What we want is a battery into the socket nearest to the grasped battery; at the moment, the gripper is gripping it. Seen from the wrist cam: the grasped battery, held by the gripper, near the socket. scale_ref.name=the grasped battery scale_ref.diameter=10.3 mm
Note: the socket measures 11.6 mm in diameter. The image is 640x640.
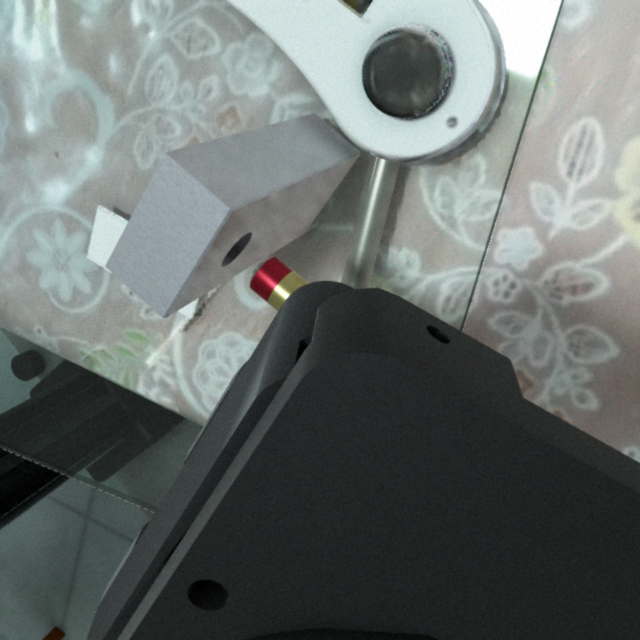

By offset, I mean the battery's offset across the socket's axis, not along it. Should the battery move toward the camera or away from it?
away

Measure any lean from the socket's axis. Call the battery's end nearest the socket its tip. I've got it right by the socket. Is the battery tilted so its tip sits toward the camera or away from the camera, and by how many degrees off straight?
Tip away from the camera, 4°

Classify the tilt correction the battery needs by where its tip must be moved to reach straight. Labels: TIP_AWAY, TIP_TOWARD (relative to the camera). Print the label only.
TIP_TOWARD

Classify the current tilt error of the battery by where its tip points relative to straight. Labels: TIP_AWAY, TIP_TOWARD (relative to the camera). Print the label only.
TIP_AWAY
